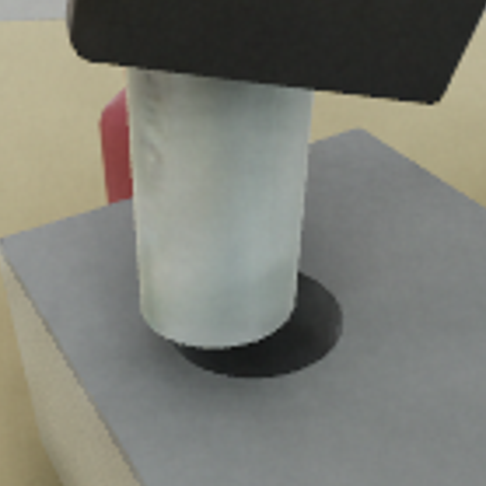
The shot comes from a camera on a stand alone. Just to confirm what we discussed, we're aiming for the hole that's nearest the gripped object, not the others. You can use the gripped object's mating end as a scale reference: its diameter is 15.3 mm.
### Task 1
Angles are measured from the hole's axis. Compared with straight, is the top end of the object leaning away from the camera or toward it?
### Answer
Away
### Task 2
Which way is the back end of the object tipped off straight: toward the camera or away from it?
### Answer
The back end is tipped away from the camera.
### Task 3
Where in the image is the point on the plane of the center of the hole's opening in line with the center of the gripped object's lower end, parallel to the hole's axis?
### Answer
(217, 332)
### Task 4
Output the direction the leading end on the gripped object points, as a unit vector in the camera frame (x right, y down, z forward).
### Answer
[0.07, 0.76, 0.65]
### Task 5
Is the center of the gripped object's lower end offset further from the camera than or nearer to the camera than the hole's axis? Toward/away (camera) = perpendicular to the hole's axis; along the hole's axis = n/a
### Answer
nearer
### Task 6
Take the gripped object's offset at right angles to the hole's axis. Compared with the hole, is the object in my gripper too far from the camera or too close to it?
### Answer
It's too close to the camera.
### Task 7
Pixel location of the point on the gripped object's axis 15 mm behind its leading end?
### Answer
(217, 173)
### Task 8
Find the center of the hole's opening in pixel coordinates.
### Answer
(251, 316)
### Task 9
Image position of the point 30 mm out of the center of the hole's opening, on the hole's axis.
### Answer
(258, 16)
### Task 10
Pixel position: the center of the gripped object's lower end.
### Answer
(217, 312)
